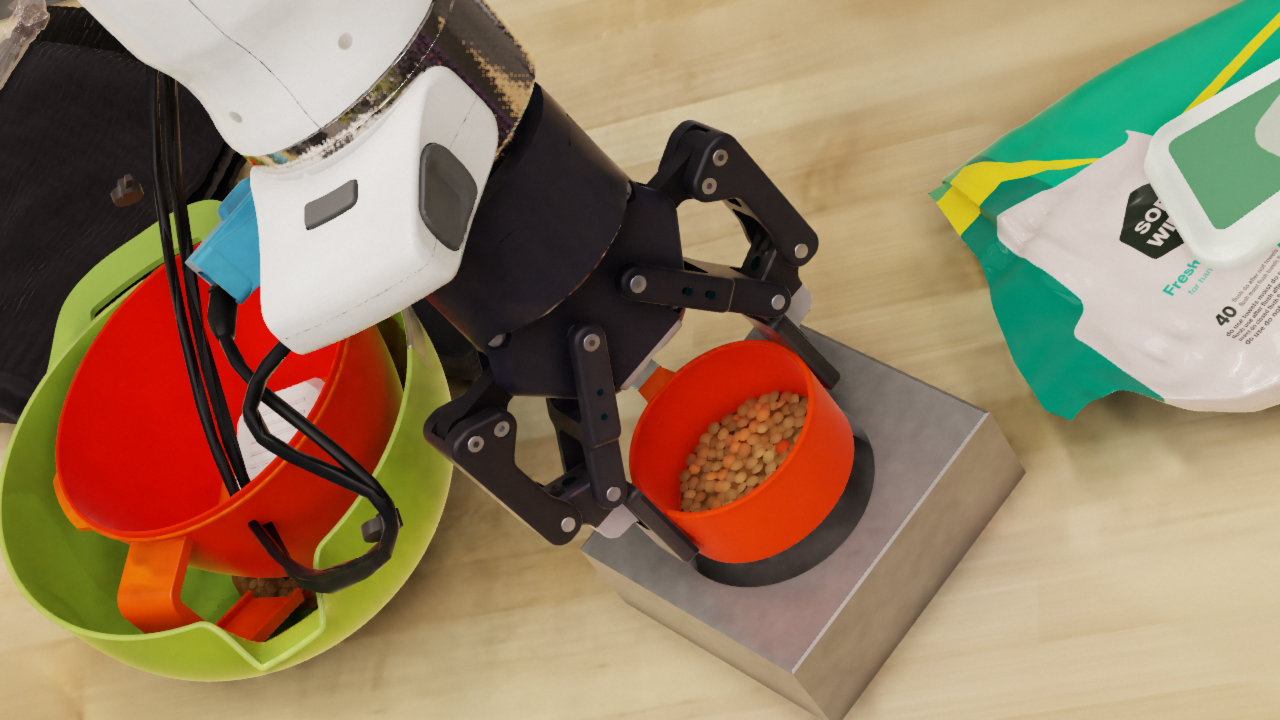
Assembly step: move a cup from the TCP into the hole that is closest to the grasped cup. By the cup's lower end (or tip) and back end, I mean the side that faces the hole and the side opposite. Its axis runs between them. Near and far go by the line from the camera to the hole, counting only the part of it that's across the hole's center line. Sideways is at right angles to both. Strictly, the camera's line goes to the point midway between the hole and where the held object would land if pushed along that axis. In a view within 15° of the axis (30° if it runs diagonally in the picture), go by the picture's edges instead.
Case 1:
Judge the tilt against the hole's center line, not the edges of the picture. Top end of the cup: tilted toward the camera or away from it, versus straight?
Away
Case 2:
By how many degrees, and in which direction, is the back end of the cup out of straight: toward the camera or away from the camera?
5°, away from the camera
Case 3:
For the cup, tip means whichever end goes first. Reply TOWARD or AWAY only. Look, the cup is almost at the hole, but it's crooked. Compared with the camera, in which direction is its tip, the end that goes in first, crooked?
TOWARD
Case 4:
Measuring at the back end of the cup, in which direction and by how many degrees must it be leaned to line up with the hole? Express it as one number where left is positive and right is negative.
-4°
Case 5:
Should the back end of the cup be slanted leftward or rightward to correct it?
It should be slanted rightward.
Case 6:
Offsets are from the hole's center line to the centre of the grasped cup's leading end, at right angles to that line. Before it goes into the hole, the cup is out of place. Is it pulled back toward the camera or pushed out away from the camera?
Pushed out
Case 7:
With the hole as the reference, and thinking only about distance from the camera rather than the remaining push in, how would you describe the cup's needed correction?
Closer to the camera
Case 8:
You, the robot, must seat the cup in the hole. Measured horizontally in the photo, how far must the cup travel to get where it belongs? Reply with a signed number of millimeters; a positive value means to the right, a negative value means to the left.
-1.1 mm
